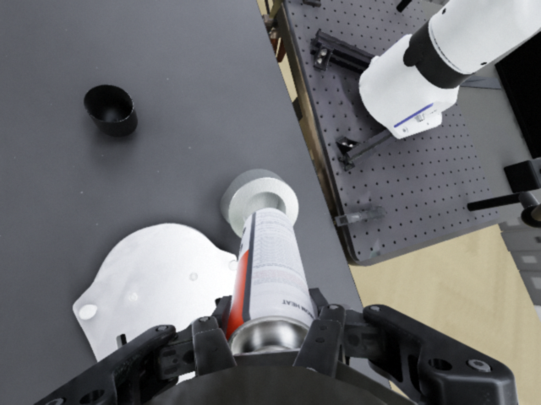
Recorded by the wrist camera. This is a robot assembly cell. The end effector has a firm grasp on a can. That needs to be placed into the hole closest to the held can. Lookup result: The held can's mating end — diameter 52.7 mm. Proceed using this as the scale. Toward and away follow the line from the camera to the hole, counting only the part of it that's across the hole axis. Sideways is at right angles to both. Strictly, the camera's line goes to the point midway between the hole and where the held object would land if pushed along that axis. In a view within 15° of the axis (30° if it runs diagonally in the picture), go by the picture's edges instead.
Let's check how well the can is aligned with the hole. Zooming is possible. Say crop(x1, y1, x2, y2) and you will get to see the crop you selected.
crop(170, 155, 420, 405)
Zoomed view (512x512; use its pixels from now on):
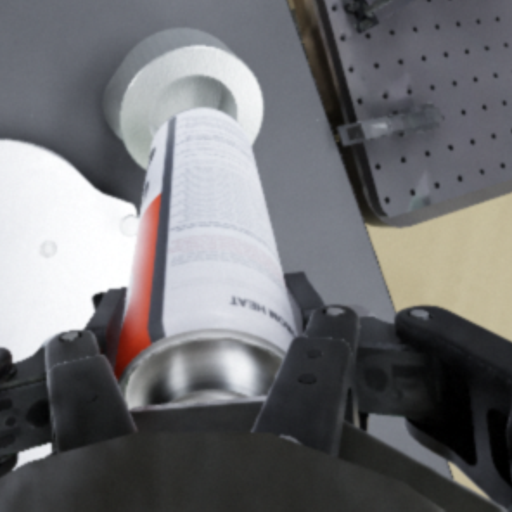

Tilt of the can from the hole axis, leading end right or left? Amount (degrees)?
Right, 11.1°

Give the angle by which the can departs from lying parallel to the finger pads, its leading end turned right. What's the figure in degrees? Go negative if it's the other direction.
-0.1
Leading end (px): (201, 152)
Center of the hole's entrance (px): (194, 117)
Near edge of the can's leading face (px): (180, 110)
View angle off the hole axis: 26.4°
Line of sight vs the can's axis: 27.9°
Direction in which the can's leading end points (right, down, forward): [-0.03, -0.37, 0.93]
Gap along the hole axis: 37.4 mm
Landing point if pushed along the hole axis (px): (186, 123)
